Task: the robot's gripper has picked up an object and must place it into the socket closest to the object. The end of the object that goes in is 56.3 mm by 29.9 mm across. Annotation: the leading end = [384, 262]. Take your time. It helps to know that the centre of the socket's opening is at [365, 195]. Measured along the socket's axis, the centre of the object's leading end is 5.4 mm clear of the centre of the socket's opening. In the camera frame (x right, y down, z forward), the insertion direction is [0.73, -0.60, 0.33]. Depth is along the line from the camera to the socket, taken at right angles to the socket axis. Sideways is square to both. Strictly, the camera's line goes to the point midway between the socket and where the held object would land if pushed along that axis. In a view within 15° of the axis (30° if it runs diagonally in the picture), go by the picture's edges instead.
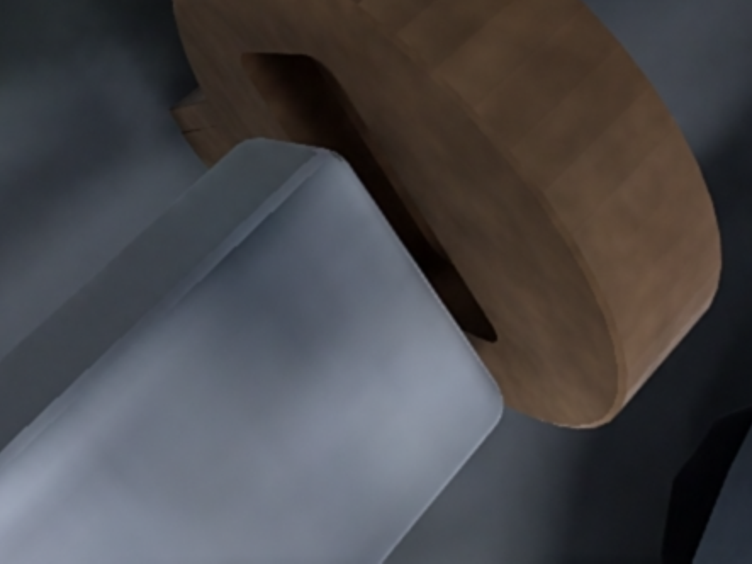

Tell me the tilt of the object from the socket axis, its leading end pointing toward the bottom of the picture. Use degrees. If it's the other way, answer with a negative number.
-2
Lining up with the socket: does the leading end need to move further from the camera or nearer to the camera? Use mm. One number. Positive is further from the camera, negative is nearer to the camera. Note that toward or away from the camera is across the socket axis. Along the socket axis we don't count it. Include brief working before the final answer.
Leading end at [384, 262], socket at [365, 195]
Gap along the axis ≈ 5.4 mm
Pushed straight in, it lands at [407, 240]
Its miss has a component of 0.5 px nearer to the camera
Scale that way ≈ 1.95 px/mm
Offset = 0.5 / 1.95 = 0.3 mm
Final answer: 0.3
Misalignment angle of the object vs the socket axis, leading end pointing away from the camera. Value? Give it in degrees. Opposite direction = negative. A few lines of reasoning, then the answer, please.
If it were straight, the object would be seen about 73° from end-on
It's seen about 72° from end-on
Its rear end leans 73 - 72 = 1° nearer to the camera, so its leading end points further from the camera
Final answer: 1
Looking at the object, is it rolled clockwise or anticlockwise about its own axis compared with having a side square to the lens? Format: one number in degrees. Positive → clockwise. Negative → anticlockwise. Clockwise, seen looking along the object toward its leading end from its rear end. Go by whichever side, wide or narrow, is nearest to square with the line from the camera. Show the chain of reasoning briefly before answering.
Across its leading end, its midline runs from [296, 136] to [462, 376]
Square to the camera, that would run from [267, 148] to [508, 385]
So it's rolled about 32° clockwise
Final answer: 32
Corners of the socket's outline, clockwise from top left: [231, 50], [322, 55], [509, 351], [397, 301]
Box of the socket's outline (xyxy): [231, 50, 509, 351]
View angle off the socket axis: 71 degrees
